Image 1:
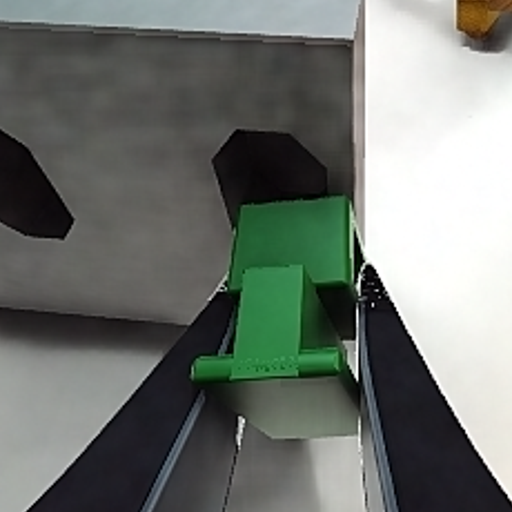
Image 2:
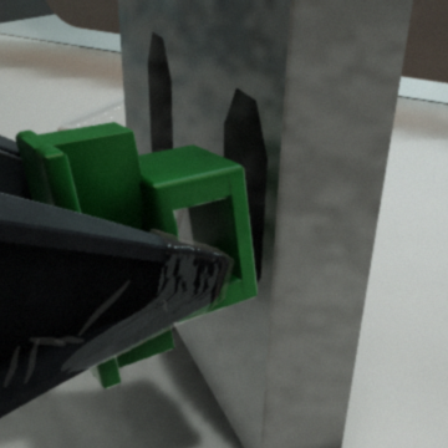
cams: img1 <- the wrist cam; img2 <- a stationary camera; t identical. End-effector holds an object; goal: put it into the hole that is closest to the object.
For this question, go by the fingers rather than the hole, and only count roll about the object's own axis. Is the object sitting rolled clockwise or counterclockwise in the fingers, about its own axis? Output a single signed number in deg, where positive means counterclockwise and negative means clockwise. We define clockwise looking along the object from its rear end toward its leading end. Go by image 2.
8

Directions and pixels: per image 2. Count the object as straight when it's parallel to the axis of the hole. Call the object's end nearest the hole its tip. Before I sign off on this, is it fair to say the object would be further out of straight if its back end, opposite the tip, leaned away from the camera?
No

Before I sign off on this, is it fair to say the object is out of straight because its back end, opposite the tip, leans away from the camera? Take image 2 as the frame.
No

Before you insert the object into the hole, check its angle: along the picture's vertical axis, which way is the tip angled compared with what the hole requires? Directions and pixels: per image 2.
Up

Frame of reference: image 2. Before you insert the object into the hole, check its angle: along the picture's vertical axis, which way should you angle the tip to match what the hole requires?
Down

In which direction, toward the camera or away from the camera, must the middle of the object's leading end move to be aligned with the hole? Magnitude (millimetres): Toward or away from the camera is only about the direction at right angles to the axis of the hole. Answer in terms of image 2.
7.1 mm away

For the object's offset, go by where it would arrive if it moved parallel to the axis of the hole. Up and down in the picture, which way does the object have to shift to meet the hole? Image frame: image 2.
Up

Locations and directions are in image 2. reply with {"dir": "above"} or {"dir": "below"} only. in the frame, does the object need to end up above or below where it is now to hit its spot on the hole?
{"dir": "above"}
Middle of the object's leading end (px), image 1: (307, 231)
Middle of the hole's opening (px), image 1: (275, 203)
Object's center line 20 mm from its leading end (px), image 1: (302, 328)
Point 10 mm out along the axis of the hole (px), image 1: (265, 242)
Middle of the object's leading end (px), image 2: (228, 219)
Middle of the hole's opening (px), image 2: (242, 199)
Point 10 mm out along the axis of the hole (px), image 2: (198, 204)
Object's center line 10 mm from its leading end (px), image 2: (183, 231)
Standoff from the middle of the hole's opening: 6.3 mm
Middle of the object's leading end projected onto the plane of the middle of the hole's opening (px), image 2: (256, 216)
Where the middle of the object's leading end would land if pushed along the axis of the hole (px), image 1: (312, 207)

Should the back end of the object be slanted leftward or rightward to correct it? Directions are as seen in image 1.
It should be slanted leftward.

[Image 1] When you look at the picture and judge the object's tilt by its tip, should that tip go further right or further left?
The tip should go further right.
